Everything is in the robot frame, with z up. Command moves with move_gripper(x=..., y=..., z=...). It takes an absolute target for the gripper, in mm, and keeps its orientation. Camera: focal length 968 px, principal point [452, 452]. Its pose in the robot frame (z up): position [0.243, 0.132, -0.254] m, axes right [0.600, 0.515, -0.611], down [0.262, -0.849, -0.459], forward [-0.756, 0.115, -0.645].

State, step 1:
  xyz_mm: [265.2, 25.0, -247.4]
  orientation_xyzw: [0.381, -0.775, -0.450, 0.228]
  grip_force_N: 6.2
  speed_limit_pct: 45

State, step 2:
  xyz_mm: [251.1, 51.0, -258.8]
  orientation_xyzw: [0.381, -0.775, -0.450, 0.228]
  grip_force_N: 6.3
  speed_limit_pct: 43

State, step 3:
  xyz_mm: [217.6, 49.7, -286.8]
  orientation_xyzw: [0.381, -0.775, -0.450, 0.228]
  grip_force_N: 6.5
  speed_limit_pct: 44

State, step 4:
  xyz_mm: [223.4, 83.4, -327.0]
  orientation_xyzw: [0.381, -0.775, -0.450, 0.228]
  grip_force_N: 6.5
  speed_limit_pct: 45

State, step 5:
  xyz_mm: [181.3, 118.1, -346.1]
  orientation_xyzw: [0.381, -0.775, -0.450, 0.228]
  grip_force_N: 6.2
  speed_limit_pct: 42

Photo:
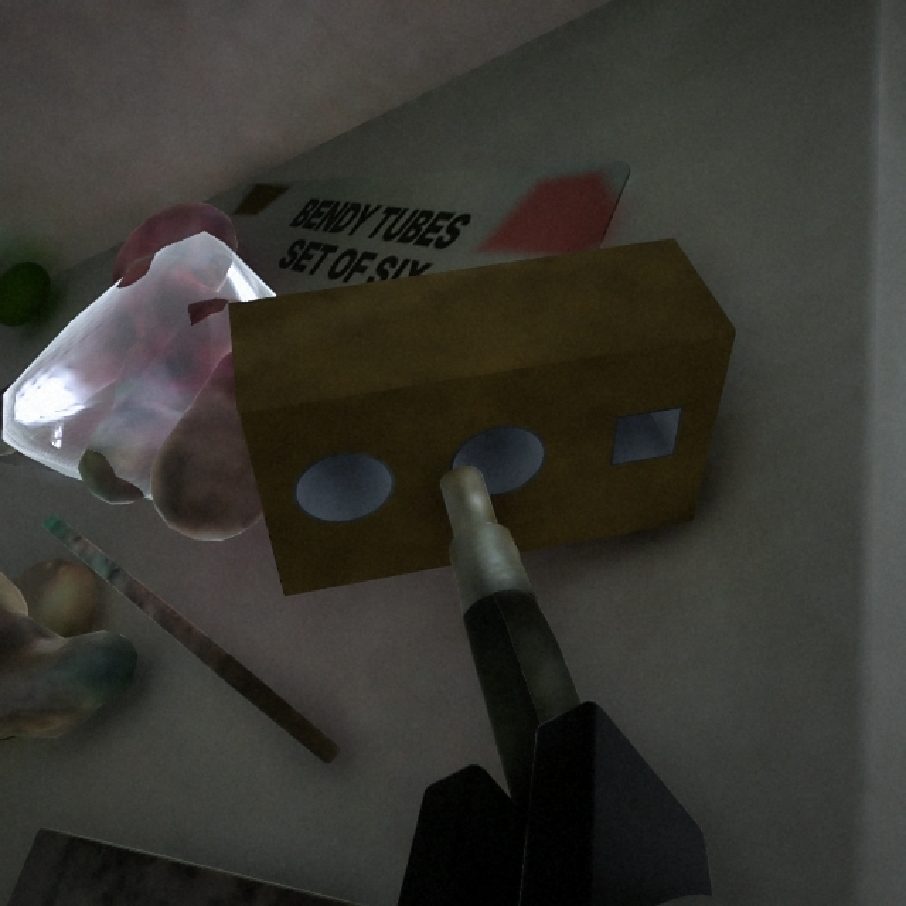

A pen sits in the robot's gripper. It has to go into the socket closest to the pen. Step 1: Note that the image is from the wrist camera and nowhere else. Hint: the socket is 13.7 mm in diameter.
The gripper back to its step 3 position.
move_gripper(x=217.6, y=49.7, z=-286.8)
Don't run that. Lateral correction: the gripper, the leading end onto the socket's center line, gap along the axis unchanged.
move_gripper(x=183.3, y=121.1, z=-352.3)
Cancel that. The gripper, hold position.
move_gripper(x=181.3, y=118.1, z=-346.1)
